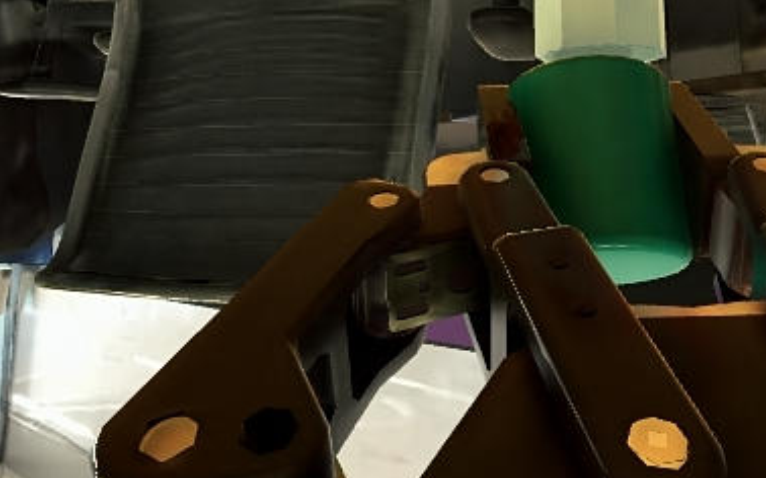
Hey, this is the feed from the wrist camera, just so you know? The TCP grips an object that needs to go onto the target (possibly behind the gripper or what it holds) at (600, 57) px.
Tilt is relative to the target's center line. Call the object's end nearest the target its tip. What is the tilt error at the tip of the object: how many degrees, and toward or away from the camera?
17° away from the camera
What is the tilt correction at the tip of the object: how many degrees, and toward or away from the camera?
17° toward the camera
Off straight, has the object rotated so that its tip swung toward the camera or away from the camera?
Away from the camera
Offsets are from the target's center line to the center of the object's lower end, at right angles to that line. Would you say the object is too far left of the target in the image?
Yes
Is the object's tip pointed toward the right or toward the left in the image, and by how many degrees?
Toward the left, 4°
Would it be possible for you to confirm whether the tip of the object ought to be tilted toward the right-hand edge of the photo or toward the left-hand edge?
It ought to be tilted toward the right-hand edge.
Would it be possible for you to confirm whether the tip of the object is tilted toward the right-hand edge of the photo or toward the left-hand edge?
It is tilted toward the left-hand edge.
